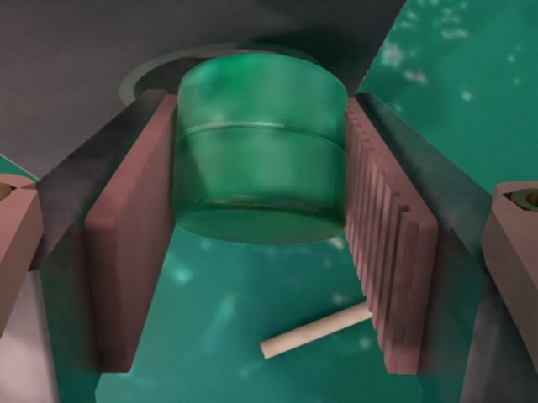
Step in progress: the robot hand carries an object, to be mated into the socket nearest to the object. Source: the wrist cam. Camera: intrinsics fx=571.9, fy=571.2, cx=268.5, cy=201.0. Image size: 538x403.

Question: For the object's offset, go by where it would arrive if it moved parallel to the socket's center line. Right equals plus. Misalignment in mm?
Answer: 8 mm

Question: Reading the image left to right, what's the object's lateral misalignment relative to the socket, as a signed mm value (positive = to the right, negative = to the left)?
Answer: +8 mm

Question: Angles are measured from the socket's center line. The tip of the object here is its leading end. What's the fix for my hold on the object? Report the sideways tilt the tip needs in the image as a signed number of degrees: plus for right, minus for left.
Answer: -11°

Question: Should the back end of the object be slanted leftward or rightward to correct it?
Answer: It should be slanted rightward.

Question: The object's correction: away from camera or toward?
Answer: Away from the camera.

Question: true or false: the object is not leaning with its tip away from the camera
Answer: false

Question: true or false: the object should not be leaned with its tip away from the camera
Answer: true
